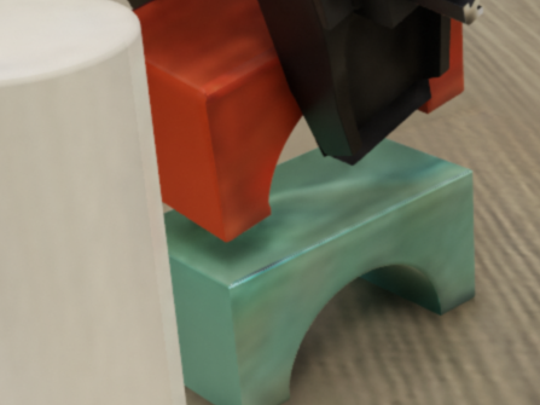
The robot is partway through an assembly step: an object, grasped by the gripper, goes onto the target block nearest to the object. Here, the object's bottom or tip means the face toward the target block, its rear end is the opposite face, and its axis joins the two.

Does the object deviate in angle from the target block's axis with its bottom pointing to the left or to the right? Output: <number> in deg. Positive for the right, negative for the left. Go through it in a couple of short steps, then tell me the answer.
Bottom at (292, 130)
10 mm back along its center line: (288, 84)
If it were straight, that would be at (288, 79)
The difference has a component of 0.7 px to the left
At about 5.63 px/mm, that's 0.7 / 5.63 = 0.1 mm
Its rear end leans asin(0.1 / 10) = 1° that way, so its bottom points to the right
Answer: 1
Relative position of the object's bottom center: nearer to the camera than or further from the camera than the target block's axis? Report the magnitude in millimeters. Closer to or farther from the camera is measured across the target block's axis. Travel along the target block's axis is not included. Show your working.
Bottom at (292, 130), target block at (303, 197)
Gap along the axis ≈ 12.1 mm
Pushed straight on, it lands at (296, 190)
Its miss has a component of 7.6 px further from the camera
Scale that way ≈ 2.36 px/mm
Offset = 7.6 / 2.36 = 3.2 mm
Answer: 3.2 mm further
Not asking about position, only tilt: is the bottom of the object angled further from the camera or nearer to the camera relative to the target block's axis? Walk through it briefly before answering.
Bottom at (292, 130)
10 mm back along its center line: (288, 84)
If it were straight, that would be at (288, 79)
The difference has a component of 3.9 px nearer to the camera
At about 2.04 px/mm, that's 3.9 / 2.04 = 1.9 mm
Its rear end leans asin(1.9 / 10) = 11° that way, so its bottom points further from the camera
Answer: further
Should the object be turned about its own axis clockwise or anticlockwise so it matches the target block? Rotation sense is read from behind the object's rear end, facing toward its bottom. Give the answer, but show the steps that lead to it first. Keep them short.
Across its bottom, its midline runs from (166, 206) to (403, 63)
Matched to the target block, that would run from (163, 204) to (407, 64)
So it's rolled about 2° anticlockwise
Answer: clockwise
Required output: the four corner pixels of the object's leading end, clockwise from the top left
(111, 172), (346, 37), (465, 91), (226, 244)
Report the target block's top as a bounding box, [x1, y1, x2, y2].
[122, 126, 477, 286]
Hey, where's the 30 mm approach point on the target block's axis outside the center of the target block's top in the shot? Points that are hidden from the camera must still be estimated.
(293, 42)
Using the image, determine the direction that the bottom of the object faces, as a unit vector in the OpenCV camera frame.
[0.10, 0.78, 0.62]
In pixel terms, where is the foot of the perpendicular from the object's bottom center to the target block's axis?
(299, 137)
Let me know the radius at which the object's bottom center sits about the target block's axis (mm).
3.4
